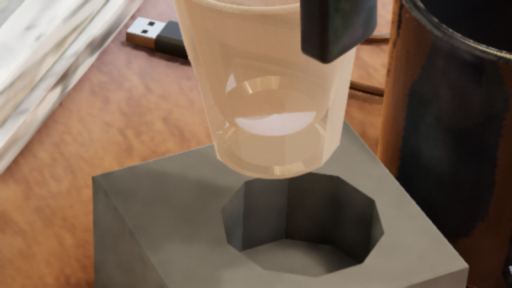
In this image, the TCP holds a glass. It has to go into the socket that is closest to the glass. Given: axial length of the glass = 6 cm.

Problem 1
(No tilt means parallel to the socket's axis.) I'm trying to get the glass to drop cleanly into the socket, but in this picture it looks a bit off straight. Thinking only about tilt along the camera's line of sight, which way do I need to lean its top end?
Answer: Toward the camera
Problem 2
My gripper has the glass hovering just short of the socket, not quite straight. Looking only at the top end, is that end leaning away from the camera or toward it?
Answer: Away from the camera.
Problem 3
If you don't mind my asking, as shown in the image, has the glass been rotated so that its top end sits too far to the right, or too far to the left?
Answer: Its top end sits 5° too far to the left.
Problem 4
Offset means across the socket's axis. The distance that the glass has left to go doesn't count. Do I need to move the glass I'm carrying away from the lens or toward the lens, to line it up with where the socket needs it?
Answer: I need to move it away from the lens.
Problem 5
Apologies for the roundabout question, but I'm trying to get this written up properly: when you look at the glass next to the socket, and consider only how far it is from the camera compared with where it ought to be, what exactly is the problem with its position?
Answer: It's too close to the camera
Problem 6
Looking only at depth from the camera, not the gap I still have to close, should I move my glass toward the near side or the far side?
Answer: Toward the far side.
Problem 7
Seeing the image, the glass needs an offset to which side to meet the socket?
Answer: The right
